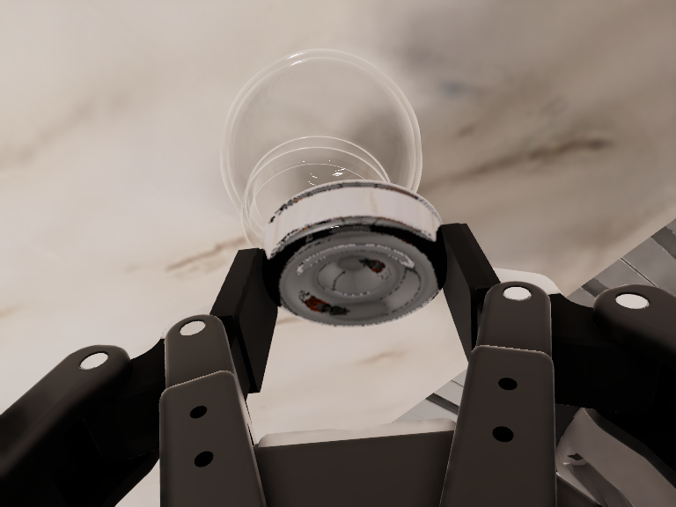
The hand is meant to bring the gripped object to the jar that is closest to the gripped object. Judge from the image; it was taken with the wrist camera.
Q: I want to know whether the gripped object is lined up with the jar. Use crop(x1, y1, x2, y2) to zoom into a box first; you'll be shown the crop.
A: crop(130, 0, 520, 390)
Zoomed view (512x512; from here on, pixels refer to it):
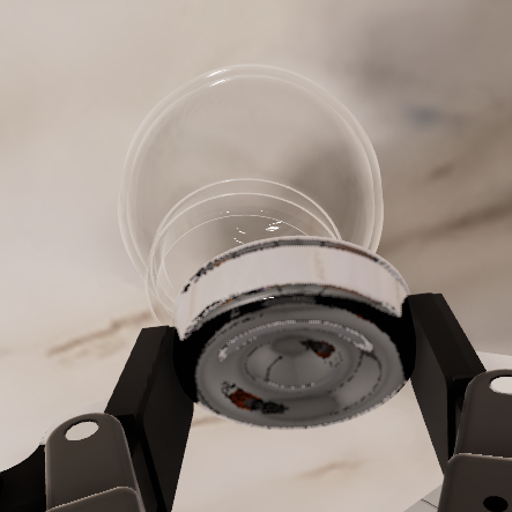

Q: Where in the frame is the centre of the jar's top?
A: (246, 299)

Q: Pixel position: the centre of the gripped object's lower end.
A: (292, 320)

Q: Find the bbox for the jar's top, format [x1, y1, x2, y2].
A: [147, 208, 346, 373]

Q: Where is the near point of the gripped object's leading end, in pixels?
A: (298, 233)

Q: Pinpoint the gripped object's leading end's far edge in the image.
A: (287, 385)

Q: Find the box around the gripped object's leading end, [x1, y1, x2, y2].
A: [172, 234, 411, 385]

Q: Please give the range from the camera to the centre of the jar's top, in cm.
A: 14.9 cm

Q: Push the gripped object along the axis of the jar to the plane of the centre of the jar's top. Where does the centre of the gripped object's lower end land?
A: (291, 296)

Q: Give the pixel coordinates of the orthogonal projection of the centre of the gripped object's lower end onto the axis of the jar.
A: (245, 323)

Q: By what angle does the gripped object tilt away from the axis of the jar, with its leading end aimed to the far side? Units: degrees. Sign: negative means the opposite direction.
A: -14.9

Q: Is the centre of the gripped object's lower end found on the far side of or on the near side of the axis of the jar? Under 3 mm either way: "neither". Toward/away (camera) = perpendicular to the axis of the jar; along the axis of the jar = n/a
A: neither

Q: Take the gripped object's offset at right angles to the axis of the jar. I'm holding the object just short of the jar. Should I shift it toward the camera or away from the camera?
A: I should shift it away from the camera.
